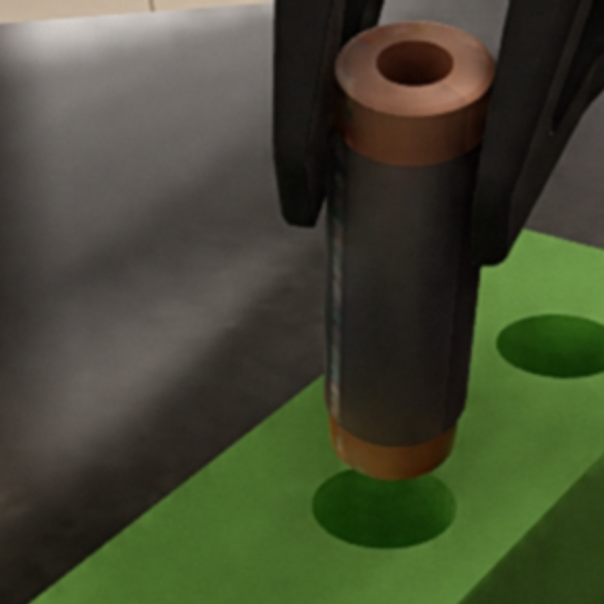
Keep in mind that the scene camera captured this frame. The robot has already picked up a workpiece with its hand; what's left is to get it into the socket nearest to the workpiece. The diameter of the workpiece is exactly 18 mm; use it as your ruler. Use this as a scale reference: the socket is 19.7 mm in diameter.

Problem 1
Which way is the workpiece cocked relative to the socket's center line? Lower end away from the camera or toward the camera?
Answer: away
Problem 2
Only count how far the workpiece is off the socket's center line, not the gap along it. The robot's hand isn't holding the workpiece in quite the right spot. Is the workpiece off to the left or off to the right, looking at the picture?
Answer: It's off to the right.
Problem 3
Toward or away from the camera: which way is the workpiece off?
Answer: Toward the camera
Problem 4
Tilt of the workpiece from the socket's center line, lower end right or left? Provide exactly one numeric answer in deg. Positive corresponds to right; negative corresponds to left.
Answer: -1
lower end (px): (392, 434)
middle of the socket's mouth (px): (383, 505)
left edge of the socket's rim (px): (311, 503)
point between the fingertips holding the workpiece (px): (389, 217)
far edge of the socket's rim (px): (385, 464)
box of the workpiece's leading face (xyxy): [329, 389, 455, 482]
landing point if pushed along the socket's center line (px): (390, 515)
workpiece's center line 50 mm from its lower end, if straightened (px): (402, 64)
